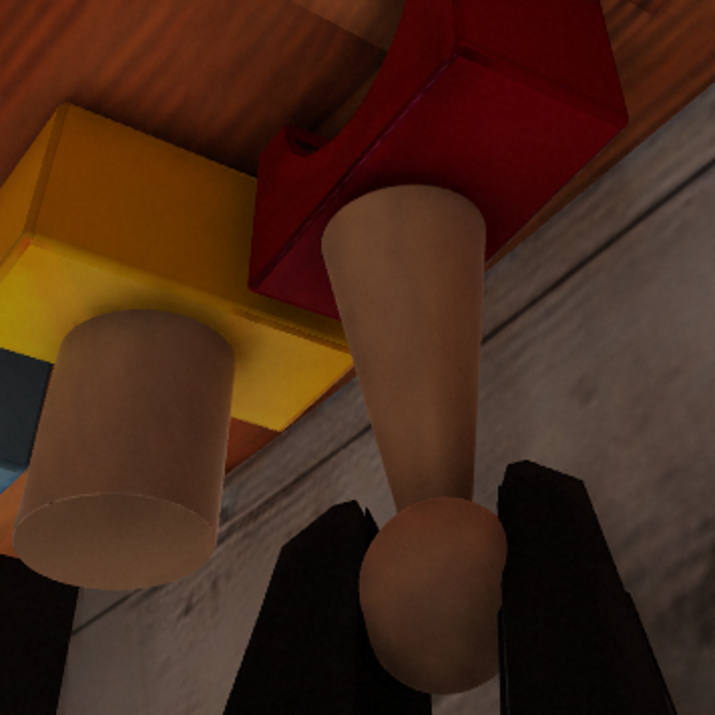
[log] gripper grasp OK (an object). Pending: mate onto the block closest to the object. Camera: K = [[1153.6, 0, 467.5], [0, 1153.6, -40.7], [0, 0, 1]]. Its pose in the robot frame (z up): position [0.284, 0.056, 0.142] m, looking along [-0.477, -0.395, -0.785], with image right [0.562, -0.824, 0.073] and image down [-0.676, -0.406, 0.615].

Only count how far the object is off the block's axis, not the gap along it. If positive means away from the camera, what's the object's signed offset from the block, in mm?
+2 mm
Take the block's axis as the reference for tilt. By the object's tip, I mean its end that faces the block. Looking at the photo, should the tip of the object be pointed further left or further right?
It should be pointed further right.
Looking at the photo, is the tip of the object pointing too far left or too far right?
It's pointing too far left.
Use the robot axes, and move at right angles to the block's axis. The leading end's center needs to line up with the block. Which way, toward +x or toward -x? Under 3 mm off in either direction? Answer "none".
+x
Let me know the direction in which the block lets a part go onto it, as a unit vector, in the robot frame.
[0.00, 0.00, -1.00]
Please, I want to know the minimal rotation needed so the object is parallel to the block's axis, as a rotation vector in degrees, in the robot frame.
[-4, -1, 0]
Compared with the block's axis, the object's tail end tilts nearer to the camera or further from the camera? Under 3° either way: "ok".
ok
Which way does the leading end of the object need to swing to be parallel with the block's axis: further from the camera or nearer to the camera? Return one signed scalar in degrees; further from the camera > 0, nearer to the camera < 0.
1
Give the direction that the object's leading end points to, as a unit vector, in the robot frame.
[-0.02, 0.07, -1.00]
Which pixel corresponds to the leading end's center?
[403, 236]
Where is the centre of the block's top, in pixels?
[429, 214]
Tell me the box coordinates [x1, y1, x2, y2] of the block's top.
[243, 46, 633, 346]
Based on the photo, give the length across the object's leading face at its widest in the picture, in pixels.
164 px
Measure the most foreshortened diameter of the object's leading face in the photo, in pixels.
101 px
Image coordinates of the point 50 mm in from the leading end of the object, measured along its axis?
[444, 589]
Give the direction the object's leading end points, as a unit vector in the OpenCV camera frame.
[-0.14, -0.63, 0.76]
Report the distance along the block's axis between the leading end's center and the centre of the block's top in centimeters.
0.2 cm
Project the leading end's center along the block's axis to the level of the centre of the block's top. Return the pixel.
[403, 224]
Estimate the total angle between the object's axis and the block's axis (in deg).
4°
